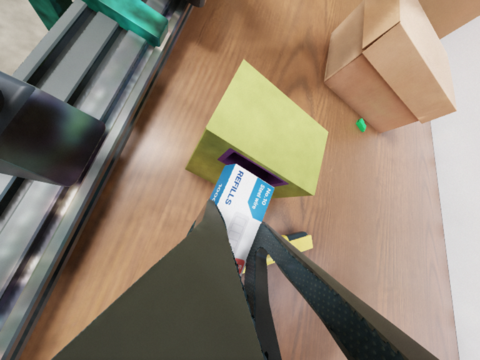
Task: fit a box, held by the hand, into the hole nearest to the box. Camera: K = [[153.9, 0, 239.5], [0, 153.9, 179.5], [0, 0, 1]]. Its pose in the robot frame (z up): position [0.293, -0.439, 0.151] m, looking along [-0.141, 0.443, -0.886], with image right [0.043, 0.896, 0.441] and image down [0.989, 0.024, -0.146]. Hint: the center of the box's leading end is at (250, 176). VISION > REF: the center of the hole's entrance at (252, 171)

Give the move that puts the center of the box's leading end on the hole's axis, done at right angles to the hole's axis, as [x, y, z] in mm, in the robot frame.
[0.0, 0.1, -0.3]
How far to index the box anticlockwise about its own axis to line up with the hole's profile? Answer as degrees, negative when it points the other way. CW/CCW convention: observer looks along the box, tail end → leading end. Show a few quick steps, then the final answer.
Across its leading end, its midline runs from (230, 164) to (267, 187)
Matched to the hole, that would run from (228, 164) to (269, 187)
So it's rolled about 8° clockwise
Final answer: 8
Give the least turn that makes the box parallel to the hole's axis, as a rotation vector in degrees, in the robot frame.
[-3, -6, -1]
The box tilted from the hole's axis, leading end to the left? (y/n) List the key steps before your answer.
Leading end at (250, 176)
30 mm back along its center line: (229, 224)
If it were straight, that would be at (231, 225)
The difference has a component of 1.9 px to the left
At about 1.84 px/mm, that's 1.9 / 1.84 = 1.0 mm
Its tail end leans asin(1.0 / 30) = 2° that way, so its leading end points to the right
Final answer: no
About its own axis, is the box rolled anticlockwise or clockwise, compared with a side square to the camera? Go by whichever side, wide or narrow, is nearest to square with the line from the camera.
clockwise
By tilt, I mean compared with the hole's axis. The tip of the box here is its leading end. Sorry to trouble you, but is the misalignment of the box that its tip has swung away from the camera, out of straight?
No
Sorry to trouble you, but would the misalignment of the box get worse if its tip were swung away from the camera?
No
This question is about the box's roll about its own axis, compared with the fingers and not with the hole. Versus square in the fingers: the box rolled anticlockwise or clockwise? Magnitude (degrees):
clockwise, 9°
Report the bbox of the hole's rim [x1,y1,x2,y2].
[222, 151, 284, 185]
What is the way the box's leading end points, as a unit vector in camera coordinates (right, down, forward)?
[0.39, -0.89, 0.22]
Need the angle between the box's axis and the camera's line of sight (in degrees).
75°
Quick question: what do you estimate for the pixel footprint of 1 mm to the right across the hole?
1.7
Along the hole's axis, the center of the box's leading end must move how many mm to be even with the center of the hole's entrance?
3.7 mm
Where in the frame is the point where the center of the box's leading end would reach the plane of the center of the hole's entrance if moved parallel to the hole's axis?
(252, 171)
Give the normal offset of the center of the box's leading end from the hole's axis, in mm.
0.3 mm
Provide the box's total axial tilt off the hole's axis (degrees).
6°
